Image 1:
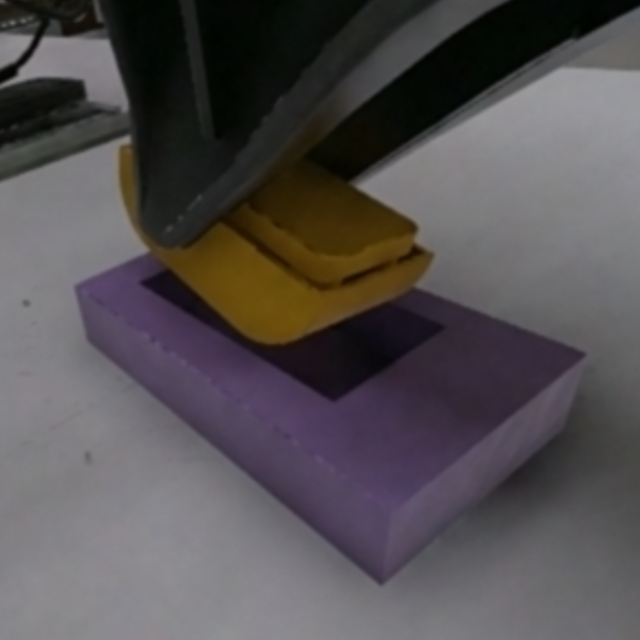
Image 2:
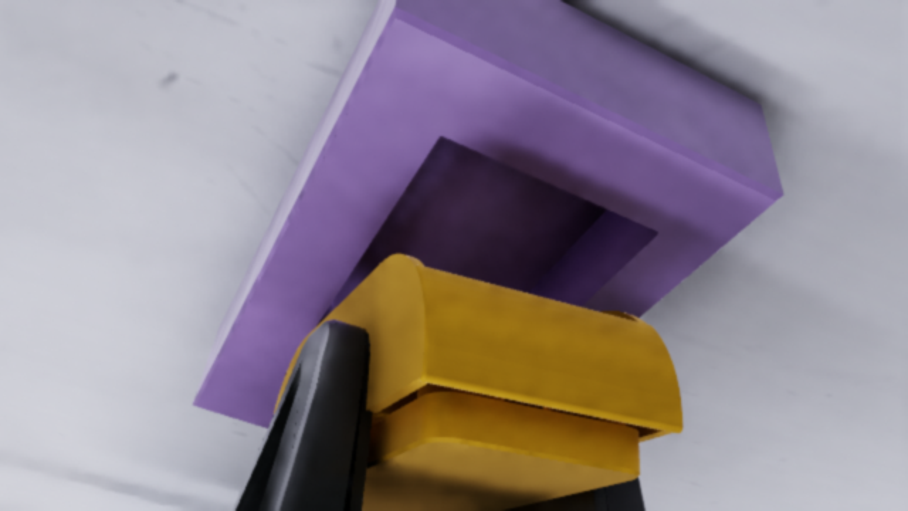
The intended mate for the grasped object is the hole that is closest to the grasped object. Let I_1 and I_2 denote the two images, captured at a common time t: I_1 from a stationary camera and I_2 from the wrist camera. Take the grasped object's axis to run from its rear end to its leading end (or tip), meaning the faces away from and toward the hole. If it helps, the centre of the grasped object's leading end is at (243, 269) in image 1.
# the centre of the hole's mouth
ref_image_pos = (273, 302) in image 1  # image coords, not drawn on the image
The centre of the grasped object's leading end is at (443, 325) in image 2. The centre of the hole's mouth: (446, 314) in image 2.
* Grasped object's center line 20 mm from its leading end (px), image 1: (264, 190)
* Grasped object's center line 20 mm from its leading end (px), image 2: (433, 464)
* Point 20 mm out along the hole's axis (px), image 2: (432, 425)
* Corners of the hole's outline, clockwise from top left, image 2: (440, 135), (659, 232), (449, 430), (284, 375)
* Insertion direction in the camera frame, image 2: [0.09, -0.74, 0.66]
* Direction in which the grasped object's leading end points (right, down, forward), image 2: [0.06, -0.90, 0.43]
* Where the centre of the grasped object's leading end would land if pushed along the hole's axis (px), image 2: (448, 286)
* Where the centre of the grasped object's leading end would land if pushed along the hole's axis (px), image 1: (245, 296)

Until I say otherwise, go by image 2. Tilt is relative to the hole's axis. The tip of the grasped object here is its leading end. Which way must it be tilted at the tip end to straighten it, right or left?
right

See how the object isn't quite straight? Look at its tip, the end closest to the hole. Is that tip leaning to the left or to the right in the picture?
Left

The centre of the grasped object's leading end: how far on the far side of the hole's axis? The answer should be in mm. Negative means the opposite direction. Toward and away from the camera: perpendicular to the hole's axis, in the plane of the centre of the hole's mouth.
-7.0

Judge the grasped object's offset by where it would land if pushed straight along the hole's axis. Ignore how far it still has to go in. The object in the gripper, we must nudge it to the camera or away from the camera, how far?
Away from the camera, 7.0 mm.

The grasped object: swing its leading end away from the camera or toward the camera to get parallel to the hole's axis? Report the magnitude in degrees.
Away, 16 degrees
